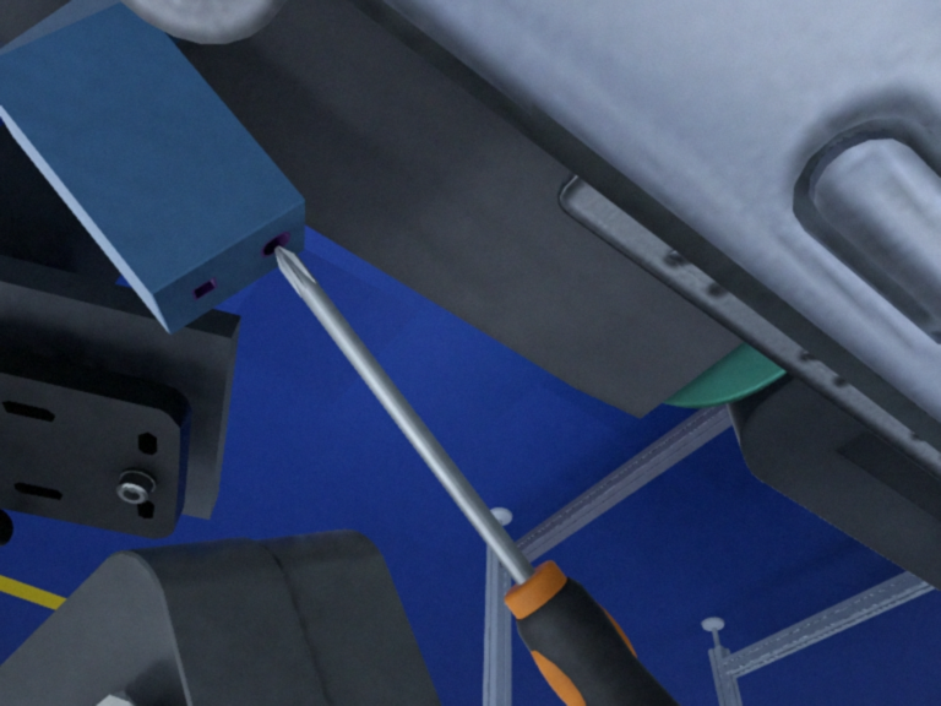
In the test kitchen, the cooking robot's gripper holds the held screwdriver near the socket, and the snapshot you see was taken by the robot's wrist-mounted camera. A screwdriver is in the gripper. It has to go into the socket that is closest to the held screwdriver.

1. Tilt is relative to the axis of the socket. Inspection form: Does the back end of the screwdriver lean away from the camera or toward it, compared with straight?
The back end leans 2° toward the camera.
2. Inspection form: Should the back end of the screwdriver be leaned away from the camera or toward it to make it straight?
The back end should be leaned 2° away from the camera.
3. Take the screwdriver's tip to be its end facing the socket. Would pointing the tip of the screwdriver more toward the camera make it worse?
No
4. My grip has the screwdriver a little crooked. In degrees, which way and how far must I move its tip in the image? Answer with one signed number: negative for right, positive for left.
2°
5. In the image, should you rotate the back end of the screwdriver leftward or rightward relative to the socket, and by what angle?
Rightward, 2°
